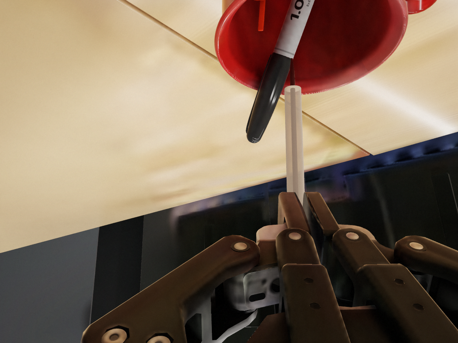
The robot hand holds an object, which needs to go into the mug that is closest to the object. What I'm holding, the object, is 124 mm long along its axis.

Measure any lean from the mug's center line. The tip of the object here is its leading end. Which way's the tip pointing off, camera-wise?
Toward the camera.

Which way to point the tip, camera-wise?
Away from the camera.

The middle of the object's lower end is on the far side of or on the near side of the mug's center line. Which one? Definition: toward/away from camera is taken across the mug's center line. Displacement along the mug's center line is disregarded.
Far side

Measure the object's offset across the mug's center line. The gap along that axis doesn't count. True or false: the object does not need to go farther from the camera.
True

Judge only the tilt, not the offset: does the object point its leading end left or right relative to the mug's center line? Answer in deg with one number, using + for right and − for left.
3

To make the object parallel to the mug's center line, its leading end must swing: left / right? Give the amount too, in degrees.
Left, 3 degrees
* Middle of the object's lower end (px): (291,58)
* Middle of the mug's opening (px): (307,46)
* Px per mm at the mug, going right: 2.2
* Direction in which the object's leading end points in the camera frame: [0.01, -0.98, 0.20]
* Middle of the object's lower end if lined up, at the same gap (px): (307,49)
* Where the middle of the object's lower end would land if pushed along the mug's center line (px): (291,55)
